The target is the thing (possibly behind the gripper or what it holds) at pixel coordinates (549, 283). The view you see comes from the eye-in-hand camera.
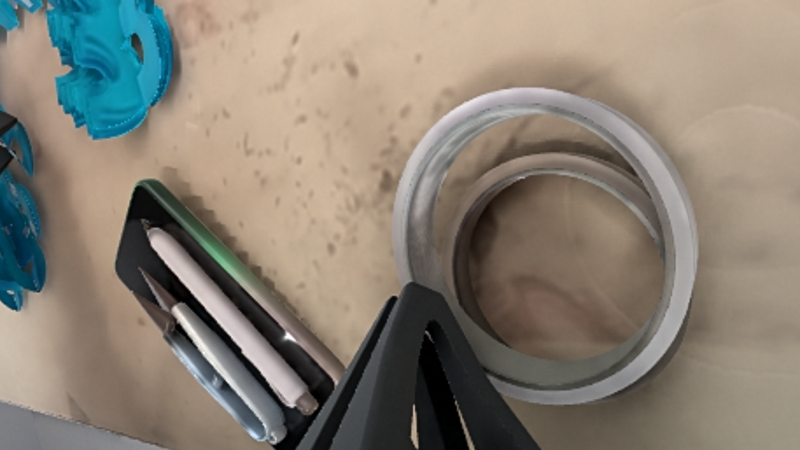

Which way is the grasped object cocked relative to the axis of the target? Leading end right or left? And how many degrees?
0°
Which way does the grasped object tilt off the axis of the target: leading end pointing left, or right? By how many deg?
0°
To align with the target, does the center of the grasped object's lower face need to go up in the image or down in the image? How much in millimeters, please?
down, 15 mm
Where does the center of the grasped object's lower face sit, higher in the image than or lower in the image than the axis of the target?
higher
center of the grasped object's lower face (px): (538, 241)
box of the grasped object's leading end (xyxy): [420, 92, 696, 379]
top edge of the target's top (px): (553, 152)
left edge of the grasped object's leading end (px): (420, 226)
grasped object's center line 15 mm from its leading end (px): (519, 251)
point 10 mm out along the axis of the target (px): (538, 292)
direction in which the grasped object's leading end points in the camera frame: [0.48, -0.15, 0.87]
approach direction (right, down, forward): [0.47, -0.16, 0.87]
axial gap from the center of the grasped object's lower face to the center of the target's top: 6 mm
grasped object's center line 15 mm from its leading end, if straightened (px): (519, 252)
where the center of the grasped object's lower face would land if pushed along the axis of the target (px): (544, 237)
